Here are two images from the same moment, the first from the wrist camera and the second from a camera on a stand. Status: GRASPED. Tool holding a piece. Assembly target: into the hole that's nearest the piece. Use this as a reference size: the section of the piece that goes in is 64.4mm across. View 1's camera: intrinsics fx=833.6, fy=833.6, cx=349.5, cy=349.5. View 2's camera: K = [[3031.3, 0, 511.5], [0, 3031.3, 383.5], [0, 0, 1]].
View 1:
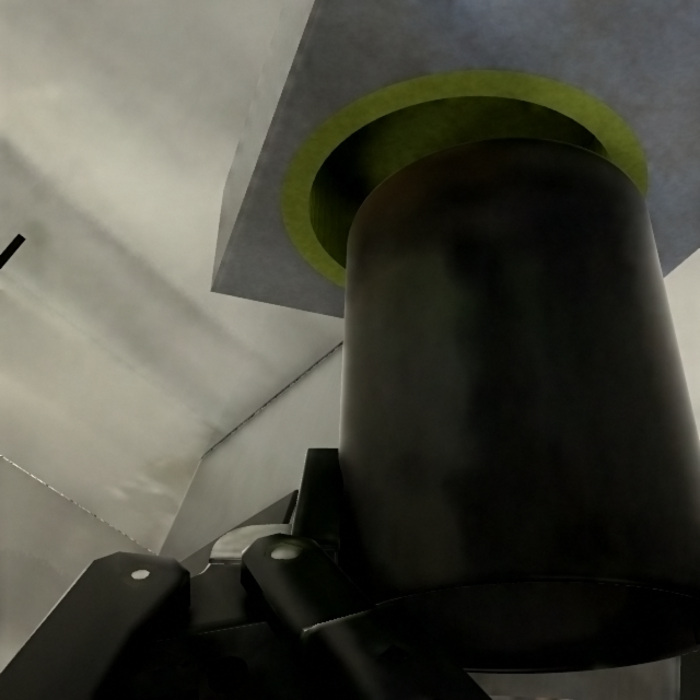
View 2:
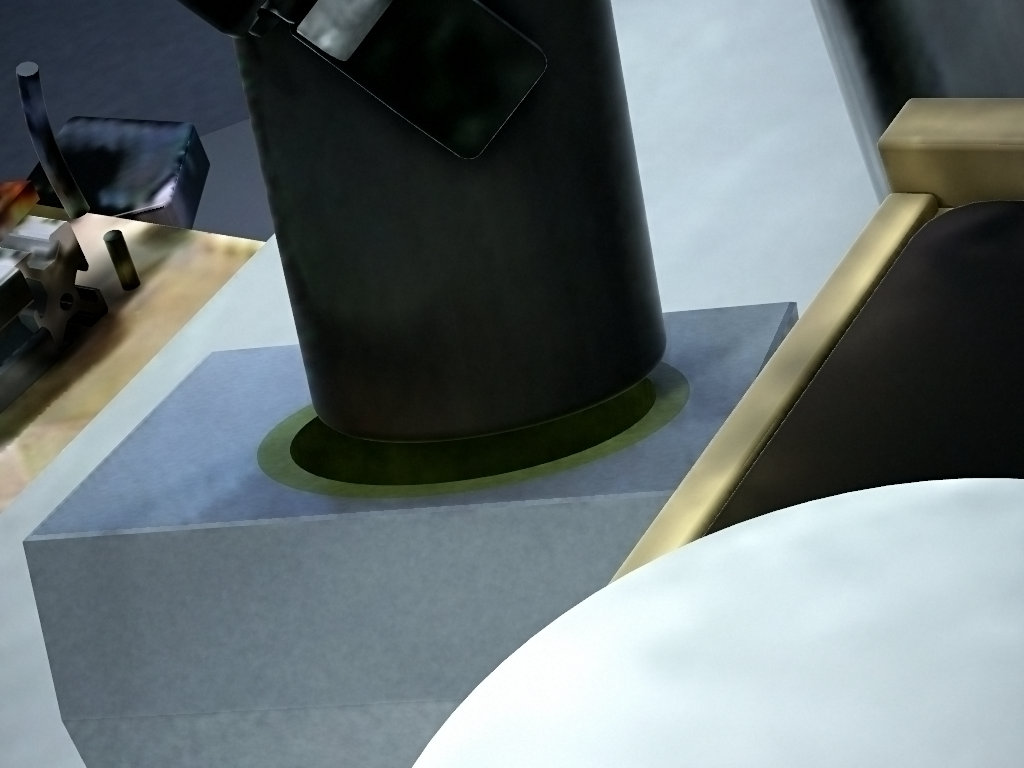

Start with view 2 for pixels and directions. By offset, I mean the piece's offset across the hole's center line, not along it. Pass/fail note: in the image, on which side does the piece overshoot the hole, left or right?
Right

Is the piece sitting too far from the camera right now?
Yes
